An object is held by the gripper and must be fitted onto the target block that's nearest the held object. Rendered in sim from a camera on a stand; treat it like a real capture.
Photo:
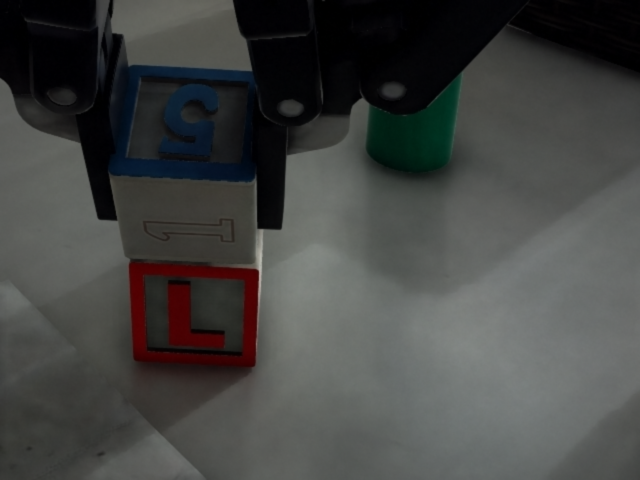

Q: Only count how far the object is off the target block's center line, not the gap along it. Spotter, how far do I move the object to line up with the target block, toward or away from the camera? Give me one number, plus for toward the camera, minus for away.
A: -3.3 mm
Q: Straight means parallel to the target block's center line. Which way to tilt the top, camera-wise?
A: Away from the camera.
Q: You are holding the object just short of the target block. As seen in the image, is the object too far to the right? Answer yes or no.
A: No
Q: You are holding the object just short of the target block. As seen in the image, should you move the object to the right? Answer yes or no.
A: Yes
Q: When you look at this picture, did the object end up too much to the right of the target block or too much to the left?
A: left
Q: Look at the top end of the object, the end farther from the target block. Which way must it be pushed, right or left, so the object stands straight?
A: Right
